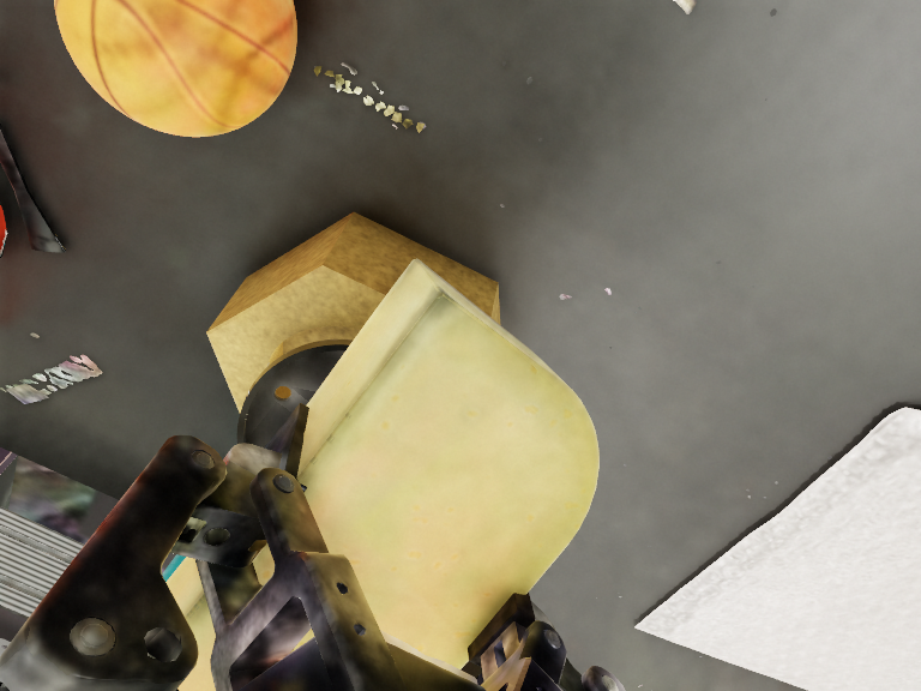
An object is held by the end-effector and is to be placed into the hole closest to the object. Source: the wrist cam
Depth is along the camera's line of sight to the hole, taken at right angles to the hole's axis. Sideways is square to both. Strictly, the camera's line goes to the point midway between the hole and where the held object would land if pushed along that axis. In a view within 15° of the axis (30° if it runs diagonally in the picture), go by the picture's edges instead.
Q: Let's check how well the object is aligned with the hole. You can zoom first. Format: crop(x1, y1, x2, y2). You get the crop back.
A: crop(70, 161, 600, 691)
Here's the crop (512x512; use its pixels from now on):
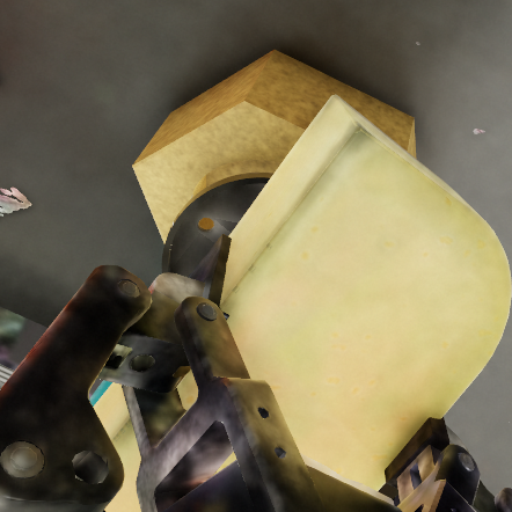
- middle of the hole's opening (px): (276, 230)
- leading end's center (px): (260, 259)
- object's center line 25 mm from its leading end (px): (260, 291)
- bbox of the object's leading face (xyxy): [164, 171, 352, 339]
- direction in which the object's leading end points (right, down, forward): [-0.17, -0.31, 0.93]
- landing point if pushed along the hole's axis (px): (274, 224)
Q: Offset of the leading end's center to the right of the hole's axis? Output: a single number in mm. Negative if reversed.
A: -1.4
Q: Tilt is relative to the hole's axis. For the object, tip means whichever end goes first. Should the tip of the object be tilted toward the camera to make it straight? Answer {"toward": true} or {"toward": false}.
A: {"toward": true}
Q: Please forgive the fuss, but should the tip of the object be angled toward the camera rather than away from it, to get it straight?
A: Yes
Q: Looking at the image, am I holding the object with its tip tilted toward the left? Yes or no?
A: Yes
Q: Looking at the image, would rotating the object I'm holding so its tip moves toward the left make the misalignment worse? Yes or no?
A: Yes
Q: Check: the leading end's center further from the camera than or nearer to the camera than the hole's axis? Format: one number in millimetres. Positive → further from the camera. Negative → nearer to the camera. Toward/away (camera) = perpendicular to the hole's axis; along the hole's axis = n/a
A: -2.8
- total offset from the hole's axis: 3.1 mm
